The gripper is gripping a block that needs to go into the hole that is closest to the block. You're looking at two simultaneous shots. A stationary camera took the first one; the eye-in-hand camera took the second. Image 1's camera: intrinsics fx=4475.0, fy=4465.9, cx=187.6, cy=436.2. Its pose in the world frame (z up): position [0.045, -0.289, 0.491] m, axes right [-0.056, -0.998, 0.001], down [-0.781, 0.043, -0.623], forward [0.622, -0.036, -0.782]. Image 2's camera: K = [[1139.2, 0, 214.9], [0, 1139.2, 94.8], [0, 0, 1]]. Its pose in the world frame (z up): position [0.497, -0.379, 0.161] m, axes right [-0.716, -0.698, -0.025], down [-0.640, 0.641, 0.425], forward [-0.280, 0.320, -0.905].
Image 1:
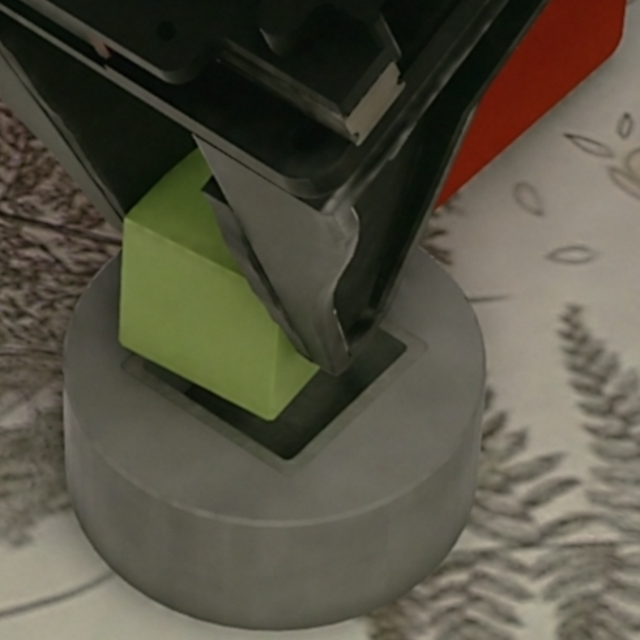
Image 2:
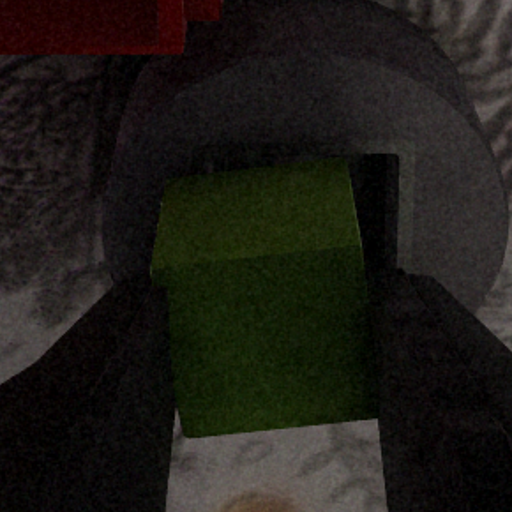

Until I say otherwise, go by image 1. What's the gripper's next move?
Tilt the block's back end 2° left and 3° closer to the camera, pivoting on its leading end. Turn it 6° clockwise, as seen from its back end. Shift the block 4.2 mm right and 3.2 mm closer to the camera. Then guide it straight in.

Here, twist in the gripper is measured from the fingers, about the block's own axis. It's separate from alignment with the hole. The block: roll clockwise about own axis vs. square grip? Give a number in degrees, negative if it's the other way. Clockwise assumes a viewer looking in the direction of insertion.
-7
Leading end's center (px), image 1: [244, 329]
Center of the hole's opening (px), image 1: [274, 356]
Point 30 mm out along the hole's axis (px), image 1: [278, 209]
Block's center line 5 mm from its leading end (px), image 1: [246, 304]
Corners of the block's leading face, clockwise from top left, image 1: [217, 237], [371, 314], [271, 425], [116, 345]
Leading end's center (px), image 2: [266, 245]
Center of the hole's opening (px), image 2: [304, 237]
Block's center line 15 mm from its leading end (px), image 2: [267, 302]
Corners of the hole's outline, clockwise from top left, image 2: [206, 158], [399, 153], [395, 312], [215, 316]
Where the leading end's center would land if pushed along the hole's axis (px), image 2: [266, 239]
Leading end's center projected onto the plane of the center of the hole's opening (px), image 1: [244, 337]
